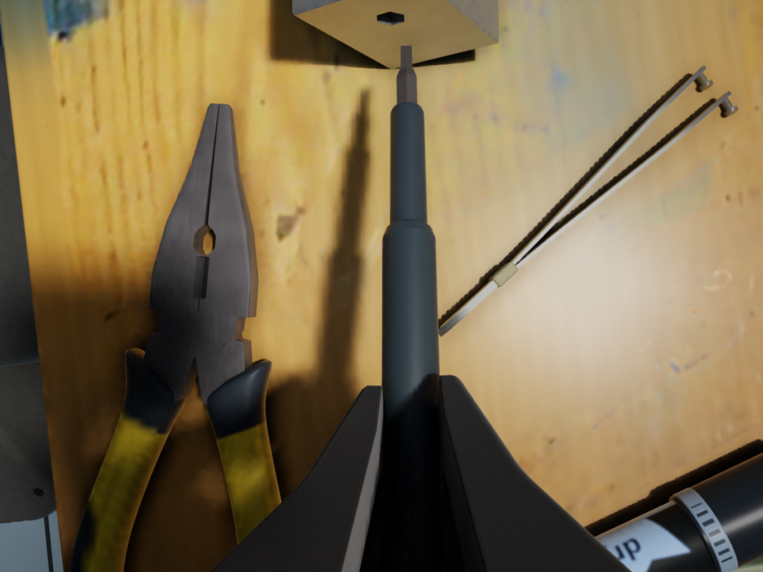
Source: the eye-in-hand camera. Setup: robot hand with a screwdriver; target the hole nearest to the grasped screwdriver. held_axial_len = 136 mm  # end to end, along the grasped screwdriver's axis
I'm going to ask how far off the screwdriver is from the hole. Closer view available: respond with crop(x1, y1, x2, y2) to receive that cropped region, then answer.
crop(280, 0, 480, 200)
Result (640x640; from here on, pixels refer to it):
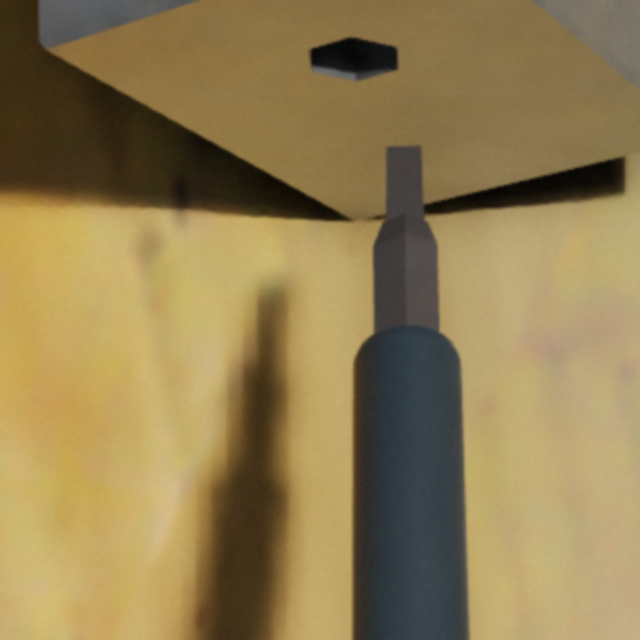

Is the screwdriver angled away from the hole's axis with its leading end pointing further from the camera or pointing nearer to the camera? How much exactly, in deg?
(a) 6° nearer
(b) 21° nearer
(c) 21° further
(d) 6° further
c

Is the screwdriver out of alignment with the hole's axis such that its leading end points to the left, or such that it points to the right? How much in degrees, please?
0°

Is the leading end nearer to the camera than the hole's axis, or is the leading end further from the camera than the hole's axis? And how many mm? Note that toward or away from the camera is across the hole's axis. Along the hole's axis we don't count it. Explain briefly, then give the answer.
Leading end at [404, 148], hole at [353, 59]
Gap along the axis ≈ 7.5 mm
Pushed straight in, it lands at [401, 41]
Its miss has a component of 17.1 px nearer to the camera
Scale that way ≈ 6.2 px/mm
Offset = 17.1 / 6.2 = 2.8 mm
Final answer: nearer, 2.8 mm

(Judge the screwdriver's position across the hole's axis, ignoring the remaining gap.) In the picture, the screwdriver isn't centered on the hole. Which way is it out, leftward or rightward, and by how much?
Rightward, 3.4 mm

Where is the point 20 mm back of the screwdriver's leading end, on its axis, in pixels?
[407, 386]

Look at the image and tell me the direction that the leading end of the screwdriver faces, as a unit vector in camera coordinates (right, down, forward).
[0.00, -0.92, 0.38]

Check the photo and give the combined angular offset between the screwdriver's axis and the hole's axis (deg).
21°
